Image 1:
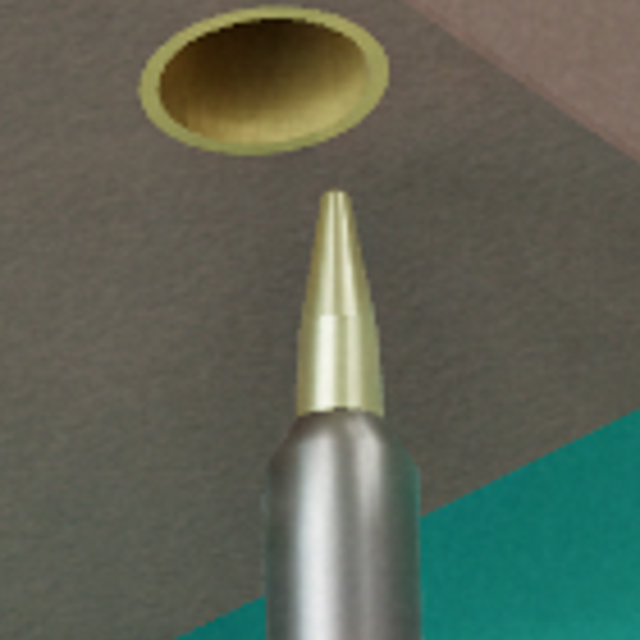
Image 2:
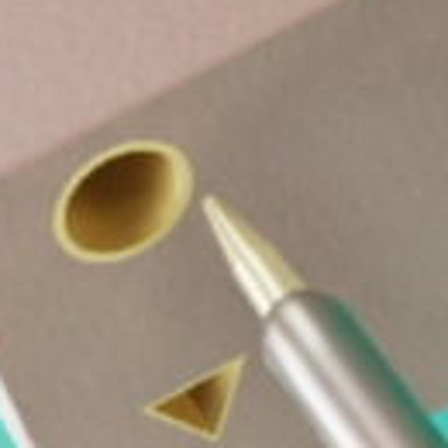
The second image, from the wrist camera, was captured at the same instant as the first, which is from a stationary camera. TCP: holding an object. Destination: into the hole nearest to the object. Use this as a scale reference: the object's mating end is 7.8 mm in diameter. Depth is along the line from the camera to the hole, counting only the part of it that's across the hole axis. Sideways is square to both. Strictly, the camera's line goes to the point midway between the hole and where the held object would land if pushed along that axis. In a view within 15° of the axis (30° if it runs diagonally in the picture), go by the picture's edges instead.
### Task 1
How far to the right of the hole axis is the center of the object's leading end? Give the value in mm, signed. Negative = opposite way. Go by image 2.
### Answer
5.9
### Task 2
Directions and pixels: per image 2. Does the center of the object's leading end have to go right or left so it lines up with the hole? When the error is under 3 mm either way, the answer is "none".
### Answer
left
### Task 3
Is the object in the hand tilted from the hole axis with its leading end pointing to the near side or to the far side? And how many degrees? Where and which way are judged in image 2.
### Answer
8° to the near side
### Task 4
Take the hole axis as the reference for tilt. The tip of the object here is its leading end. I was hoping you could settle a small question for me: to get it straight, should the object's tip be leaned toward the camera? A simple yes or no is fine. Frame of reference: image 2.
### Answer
No
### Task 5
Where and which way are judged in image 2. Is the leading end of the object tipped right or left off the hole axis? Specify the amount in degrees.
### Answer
1° left
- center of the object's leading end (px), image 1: (335, 189)
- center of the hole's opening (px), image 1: (264, 81)
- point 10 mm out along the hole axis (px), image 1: (281, 243)
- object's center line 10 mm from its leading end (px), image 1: (338, 363)
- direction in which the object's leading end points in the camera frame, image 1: [-0.01, -0.88, 0.47]
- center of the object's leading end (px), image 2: (206, 197)
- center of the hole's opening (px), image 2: (123, 202)
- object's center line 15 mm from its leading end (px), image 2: (297, 322)
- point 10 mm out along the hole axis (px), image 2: (173, 277)
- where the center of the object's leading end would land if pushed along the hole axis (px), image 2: (189, 173)
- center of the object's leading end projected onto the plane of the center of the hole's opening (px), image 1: (329, 135)
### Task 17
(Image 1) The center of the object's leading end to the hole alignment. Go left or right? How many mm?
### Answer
3.0 mm left
